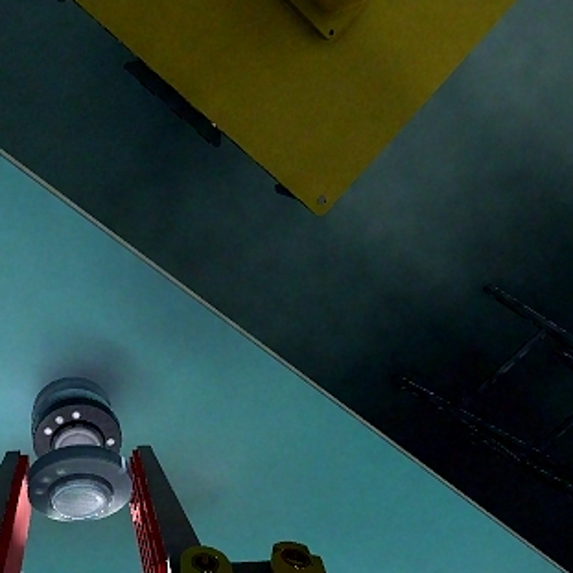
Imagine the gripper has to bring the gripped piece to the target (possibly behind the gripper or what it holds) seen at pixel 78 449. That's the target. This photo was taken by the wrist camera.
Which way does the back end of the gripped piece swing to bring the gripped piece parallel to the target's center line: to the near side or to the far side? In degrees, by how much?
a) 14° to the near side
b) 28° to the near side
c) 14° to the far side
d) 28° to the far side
a
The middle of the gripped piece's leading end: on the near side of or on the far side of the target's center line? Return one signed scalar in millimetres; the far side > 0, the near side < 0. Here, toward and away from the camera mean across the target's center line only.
-6.8
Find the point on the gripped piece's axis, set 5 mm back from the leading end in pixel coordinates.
(80, 491)
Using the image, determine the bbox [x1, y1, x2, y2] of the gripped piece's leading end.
[26, 443, 132, 508]
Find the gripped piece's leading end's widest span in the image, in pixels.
106
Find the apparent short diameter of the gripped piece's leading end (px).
65
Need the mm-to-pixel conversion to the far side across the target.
2.1
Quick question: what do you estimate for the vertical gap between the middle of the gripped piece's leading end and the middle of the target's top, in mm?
23.3
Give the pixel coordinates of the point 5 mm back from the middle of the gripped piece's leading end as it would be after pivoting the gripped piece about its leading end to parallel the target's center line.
(80, 488)
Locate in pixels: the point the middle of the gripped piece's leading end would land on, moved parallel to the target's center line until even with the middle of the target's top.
(78, 435)
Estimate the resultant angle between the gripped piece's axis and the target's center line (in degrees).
14
